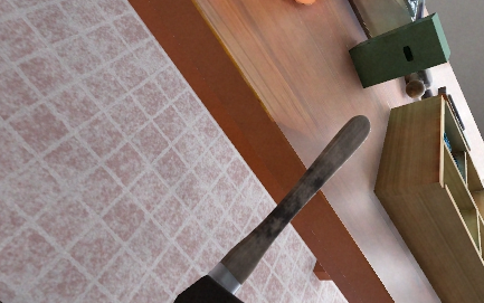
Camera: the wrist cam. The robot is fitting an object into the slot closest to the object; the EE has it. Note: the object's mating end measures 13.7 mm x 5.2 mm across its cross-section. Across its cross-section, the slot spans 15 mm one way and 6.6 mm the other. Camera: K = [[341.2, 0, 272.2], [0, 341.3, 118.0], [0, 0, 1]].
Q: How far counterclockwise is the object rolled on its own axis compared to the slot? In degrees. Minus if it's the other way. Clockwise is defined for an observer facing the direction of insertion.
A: 5
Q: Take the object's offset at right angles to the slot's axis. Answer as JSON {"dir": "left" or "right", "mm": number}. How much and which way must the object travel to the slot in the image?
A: {"dir": "left", "mm": 6.5}
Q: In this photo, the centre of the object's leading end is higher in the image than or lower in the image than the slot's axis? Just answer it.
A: Higher
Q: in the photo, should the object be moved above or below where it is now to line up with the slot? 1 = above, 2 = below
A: 2
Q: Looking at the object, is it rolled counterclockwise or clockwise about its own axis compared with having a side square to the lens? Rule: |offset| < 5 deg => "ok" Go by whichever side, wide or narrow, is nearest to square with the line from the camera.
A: Clockwise
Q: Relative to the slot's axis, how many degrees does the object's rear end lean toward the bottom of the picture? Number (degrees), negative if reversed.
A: 20
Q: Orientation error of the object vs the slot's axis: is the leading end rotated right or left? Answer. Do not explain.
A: Right
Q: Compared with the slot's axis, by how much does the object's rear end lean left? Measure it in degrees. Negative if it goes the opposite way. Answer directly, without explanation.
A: 14
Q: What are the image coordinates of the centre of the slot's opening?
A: [408, 53]
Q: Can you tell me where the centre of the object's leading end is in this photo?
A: [366, 119]
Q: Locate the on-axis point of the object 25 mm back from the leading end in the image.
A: [340, 149]
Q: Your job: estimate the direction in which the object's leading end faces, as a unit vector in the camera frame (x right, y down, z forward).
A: [0.66, -0.60, 0.46]
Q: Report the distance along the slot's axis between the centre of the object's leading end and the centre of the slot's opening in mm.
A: Can't tell exactly from this far: roughly 152 to 189 mm. A closer look would help.
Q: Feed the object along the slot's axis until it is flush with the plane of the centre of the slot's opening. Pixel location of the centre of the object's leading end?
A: [416, 50]
